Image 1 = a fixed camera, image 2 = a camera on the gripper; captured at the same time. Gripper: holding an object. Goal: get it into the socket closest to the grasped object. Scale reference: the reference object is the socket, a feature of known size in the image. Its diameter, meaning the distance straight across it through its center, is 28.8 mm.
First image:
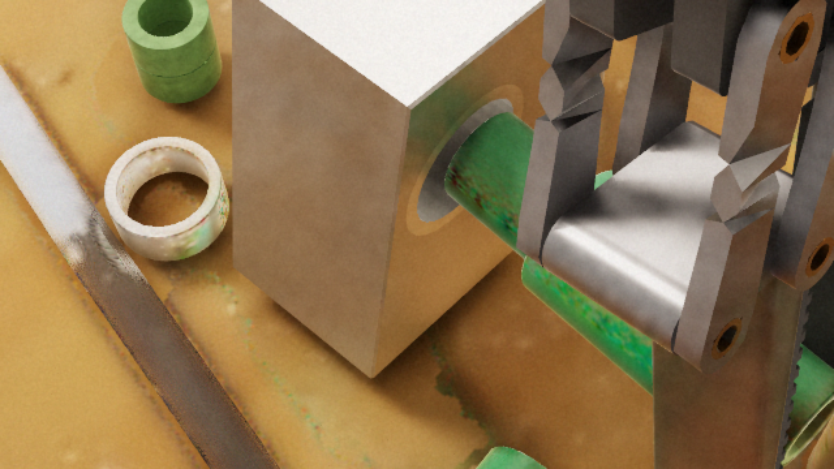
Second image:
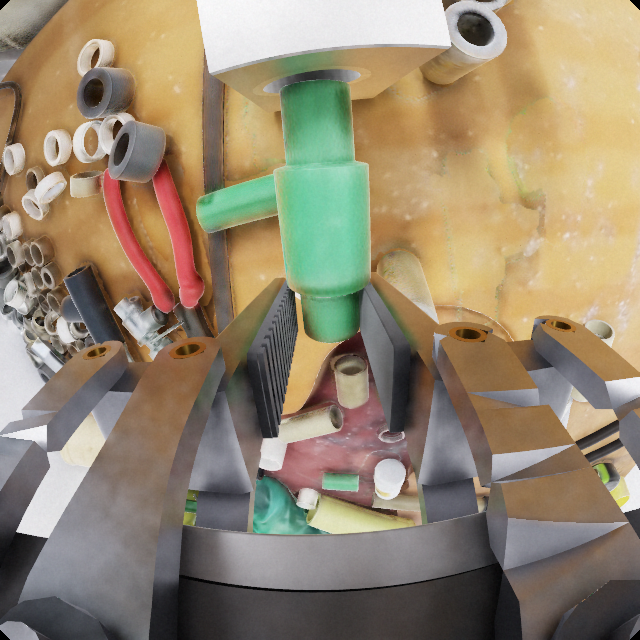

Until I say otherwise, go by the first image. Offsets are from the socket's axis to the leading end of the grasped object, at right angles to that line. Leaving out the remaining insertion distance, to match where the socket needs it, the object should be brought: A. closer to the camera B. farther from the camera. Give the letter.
B

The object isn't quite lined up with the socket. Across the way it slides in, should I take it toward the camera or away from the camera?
away

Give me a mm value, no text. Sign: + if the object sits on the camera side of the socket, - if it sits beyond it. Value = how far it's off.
3

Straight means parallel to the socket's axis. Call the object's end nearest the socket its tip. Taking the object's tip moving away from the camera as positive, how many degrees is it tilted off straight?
3.8°

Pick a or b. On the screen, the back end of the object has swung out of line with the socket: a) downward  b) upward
a

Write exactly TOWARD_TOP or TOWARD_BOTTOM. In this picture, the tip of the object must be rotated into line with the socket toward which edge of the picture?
TOWARD_BOTTOM

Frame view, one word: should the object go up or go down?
down

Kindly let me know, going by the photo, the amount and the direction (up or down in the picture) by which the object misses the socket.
Up, 3 mm
